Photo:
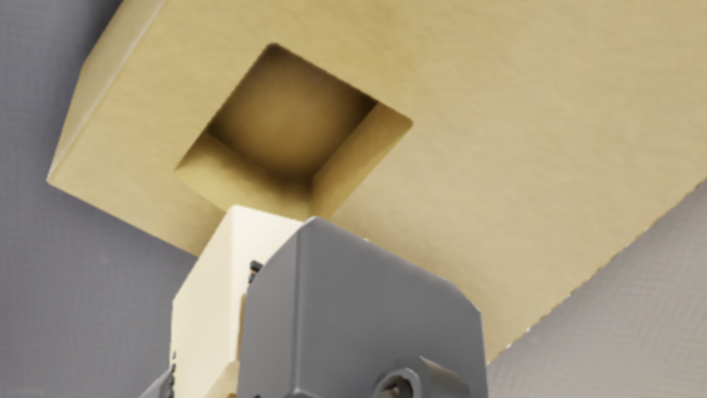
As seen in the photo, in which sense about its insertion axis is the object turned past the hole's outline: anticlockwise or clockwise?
anticlockwise
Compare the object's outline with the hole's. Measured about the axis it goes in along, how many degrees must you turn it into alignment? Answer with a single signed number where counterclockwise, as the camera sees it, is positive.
-9 degrees
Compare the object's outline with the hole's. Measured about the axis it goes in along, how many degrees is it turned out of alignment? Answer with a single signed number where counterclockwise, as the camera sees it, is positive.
+9 degrees
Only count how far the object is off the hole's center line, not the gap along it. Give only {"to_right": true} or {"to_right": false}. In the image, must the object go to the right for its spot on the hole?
{"to_right": true}
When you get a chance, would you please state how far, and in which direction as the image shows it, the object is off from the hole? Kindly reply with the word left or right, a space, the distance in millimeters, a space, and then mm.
left 0.8 mm
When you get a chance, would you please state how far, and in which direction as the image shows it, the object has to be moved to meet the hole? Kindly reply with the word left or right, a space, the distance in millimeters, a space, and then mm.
right 0.8 mm
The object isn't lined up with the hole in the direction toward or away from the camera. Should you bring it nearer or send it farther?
Nearer
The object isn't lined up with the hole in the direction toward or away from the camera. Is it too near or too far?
Too far
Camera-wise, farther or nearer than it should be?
Farther
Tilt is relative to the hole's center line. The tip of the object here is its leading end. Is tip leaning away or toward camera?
toward
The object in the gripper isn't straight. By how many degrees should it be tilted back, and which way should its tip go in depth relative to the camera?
9°, tip away from the camera
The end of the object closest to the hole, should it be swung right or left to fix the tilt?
It should be swung right.
